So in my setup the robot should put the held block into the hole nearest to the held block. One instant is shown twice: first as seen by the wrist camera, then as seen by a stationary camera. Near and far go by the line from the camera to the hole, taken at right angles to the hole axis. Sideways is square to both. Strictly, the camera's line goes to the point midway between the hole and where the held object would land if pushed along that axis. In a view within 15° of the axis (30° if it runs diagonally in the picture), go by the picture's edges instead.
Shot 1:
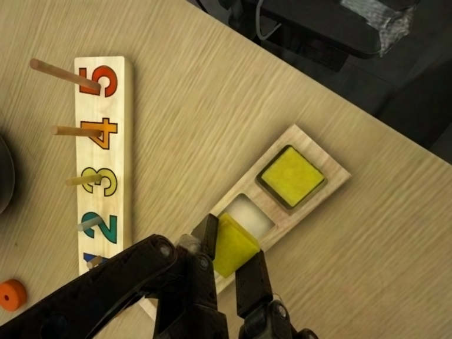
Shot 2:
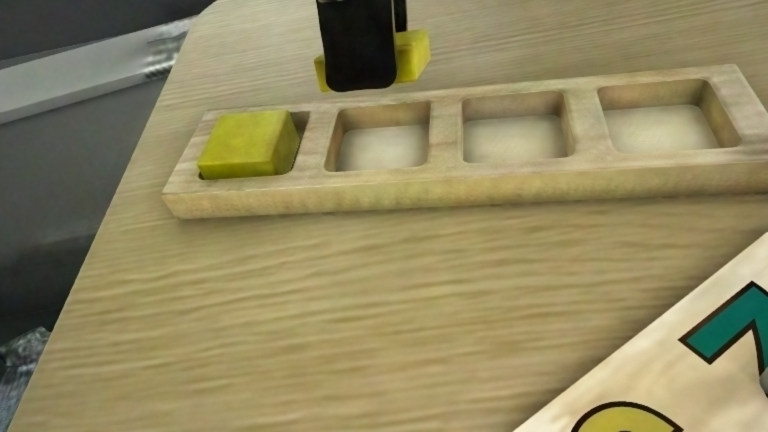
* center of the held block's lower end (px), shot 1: (225, 240)
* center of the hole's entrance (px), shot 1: (243, 225)
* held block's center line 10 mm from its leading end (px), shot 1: (225, 250)
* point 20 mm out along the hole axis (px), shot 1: (238, 235)
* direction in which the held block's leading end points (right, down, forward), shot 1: [-0.04, -0.31, 0.95]
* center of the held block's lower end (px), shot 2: (378, 75)
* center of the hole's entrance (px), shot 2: (379, 134)
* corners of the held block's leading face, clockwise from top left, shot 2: (319, 93), (347, 70), (431, 59), (416, 82)
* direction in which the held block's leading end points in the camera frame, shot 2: [0.17, 0.88, 0.45]
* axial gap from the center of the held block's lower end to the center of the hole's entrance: 28.7 mm
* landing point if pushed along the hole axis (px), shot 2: (391, 141)
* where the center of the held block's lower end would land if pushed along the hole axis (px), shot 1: (234, 225)

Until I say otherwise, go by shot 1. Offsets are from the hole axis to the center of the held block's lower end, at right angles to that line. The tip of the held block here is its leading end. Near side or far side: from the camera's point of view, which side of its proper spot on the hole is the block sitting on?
Far side

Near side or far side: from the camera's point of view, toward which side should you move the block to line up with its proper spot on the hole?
Near side

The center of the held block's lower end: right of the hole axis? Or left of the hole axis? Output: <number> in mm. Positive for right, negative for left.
-6.3

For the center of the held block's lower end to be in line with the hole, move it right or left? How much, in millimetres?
6.3 mm right

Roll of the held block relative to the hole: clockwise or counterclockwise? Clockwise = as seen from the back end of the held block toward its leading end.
clockwise

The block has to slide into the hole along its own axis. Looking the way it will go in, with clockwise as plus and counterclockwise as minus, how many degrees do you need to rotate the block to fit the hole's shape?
-4°

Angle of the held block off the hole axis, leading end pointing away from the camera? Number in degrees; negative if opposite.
-4

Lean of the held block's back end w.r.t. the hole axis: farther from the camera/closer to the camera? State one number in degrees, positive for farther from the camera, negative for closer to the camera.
+4
